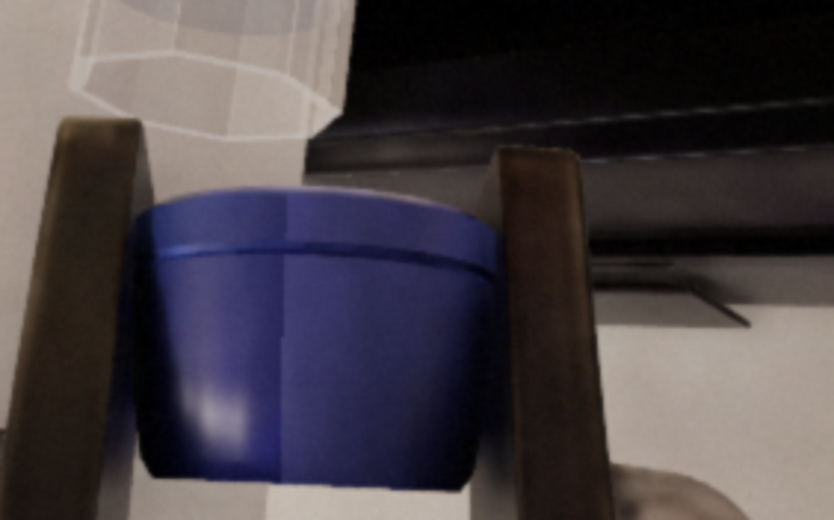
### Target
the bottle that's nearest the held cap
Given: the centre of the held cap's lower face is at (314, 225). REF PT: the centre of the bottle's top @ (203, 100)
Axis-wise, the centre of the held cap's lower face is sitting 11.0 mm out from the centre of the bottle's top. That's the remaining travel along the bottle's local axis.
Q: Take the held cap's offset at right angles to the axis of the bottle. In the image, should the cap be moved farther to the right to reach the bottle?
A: No
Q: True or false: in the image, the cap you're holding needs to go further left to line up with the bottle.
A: True
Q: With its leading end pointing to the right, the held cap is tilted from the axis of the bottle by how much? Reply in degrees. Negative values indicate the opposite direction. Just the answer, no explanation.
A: -5
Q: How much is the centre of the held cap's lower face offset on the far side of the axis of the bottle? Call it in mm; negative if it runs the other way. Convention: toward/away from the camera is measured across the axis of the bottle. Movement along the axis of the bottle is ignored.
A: -3
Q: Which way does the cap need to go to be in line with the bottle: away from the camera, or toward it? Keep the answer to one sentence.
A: It needs to go away from the camera.
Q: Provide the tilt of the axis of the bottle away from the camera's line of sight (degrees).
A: 73
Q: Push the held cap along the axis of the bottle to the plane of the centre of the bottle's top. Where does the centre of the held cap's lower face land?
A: (329, 106)
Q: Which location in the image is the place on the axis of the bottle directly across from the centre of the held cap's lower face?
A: (185, 215)
